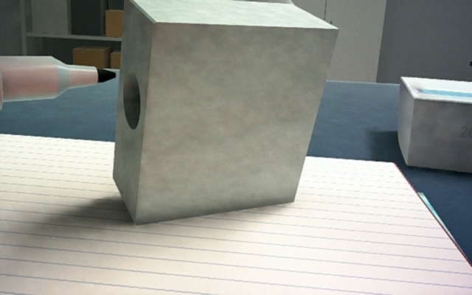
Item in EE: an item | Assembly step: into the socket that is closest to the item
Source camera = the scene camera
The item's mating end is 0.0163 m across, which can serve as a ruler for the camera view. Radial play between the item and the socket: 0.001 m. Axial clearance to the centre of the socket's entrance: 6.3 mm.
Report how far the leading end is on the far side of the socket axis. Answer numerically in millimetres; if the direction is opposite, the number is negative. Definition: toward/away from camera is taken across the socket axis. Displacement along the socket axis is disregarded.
-5.8
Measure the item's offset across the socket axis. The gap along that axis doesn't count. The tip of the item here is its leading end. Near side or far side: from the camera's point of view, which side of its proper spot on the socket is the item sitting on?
Near side
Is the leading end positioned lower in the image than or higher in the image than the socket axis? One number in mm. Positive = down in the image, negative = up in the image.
-7.7
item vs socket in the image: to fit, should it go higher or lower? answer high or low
low
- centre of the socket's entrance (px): [131, 100]
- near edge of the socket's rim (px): [140, 100]
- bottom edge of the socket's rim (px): [132, 129]
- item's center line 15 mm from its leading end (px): [63, 76]
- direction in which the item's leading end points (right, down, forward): [0.85, -0.11, 0.52]
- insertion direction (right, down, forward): [0.88, -0.08, 0.46]
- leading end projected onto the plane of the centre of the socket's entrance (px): [135, 74]
